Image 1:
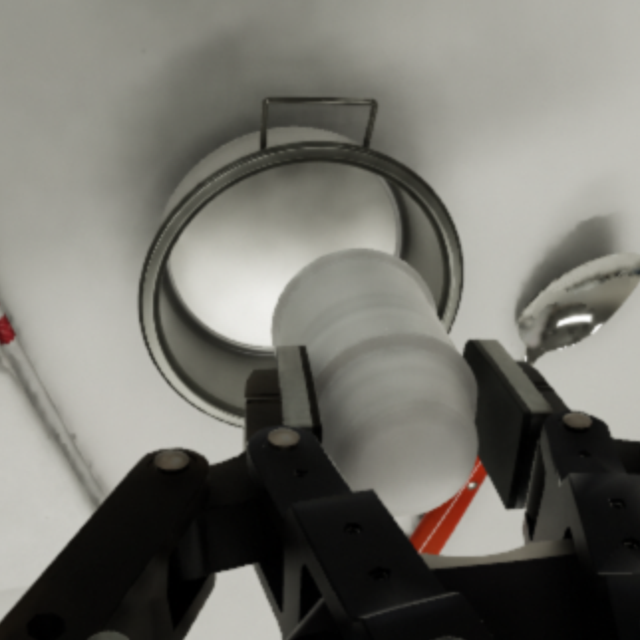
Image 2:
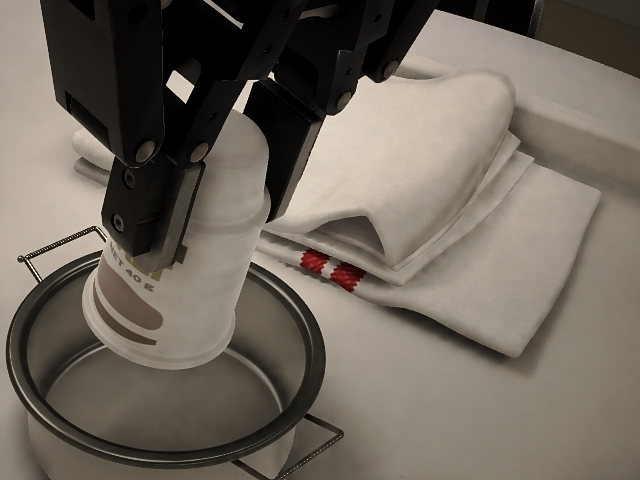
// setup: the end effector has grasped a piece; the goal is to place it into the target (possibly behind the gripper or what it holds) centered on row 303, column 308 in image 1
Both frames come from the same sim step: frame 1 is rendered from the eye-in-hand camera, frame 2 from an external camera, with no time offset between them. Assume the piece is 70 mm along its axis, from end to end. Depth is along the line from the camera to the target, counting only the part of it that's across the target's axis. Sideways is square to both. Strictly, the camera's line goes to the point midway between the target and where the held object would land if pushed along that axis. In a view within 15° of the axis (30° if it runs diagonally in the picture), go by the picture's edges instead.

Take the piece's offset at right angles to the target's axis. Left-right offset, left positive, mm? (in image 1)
-9.2 mm

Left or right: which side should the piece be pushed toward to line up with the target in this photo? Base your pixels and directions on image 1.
left

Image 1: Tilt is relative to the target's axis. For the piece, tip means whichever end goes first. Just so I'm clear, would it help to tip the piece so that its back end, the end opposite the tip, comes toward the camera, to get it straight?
No
